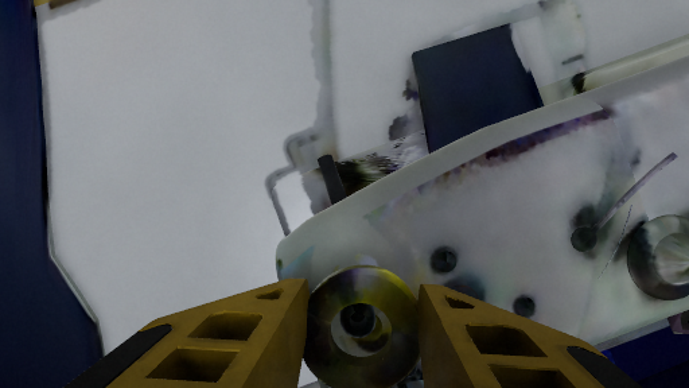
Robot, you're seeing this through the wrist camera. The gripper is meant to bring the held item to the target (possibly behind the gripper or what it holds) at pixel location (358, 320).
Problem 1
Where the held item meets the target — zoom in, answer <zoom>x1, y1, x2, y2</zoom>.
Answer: <zoom>260, 198, 450, 388</zoom>
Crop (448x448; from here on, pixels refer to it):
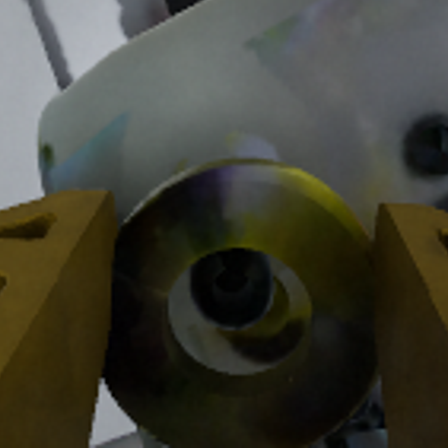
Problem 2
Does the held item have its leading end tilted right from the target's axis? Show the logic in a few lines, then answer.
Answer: Leading end at [236, 301]
10 mm back along its center line: [233, 342]
If it were straight, that would be at [241, 338]
The difference has a component of 8.3 px left
At about 9.0 px/mm, that's 8.3 / 9.0 = 0.9 mm
Its rear end leans asin(0.9 / 10) = 5° that way, so its leading end points right
So: yes
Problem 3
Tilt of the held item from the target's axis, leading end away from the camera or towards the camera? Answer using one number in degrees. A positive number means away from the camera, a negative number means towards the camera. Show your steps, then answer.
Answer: Leading end at [236, 301]
10 mm back along its center line: [233, 342]
If it were straight, that would be at [241, 338]
The difference has a component of 3.0 px away from the camera
At about 8.94 px/mm, that's 3.0 / 8.94 = 0.3 mm
Its rear end leans asin(0.3 / 10) = 2° that way, so its leading end points towards the camera
So: -2
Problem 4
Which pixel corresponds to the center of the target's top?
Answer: [233, 289]
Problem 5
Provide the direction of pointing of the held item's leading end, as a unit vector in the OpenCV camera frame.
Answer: [0.07, -0.06, 1.00]
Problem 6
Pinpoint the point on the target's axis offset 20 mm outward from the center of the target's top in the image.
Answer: [244, 365]
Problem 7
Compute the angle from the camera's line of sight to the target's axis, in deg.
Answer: 22
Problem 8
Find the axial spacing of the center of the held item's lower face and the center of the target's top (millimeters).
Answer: 4.2
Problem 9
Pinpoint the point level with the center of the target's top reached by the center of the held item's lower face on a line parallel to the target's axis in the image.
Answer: [234, 287]
